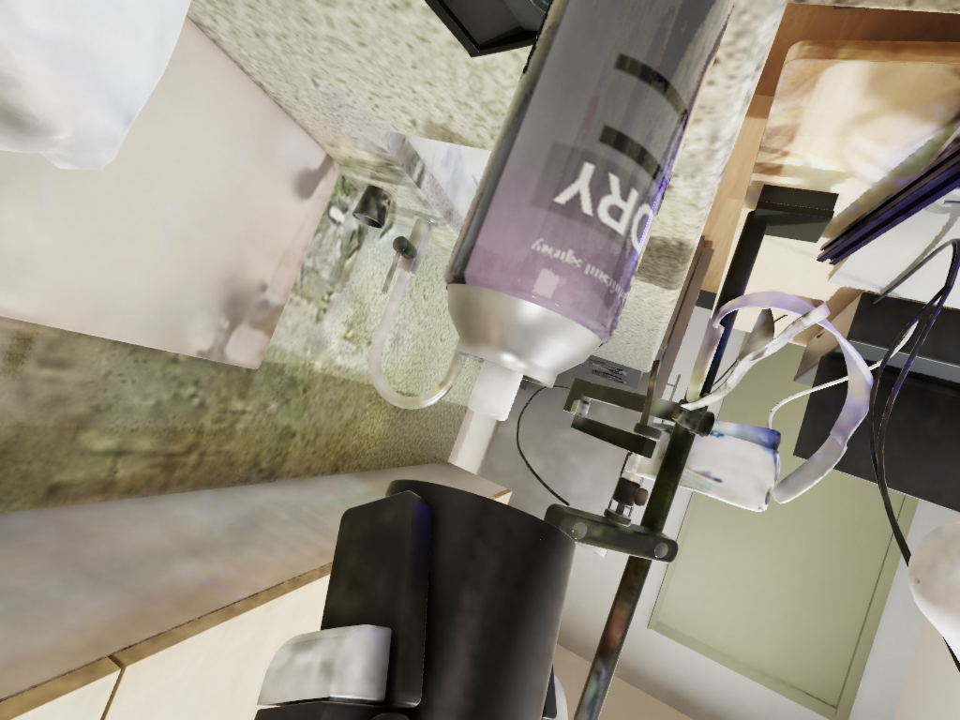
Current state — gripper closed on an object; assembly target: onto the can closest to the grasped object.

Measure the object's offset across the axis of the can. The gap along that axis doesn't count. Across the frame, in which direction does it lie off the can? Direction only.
right
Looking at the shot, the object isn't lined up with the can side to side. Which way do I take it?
Left
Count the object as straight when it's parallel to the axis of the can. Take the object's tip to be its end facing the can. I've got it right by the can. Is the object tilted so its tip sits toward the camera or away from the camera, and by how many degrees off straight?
Tip away from the camera, 24.2°
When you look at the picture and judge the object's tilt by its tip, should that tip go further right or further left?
The tip should go further right.
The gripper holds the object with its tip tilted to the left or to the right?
The tip is tilted to the left.
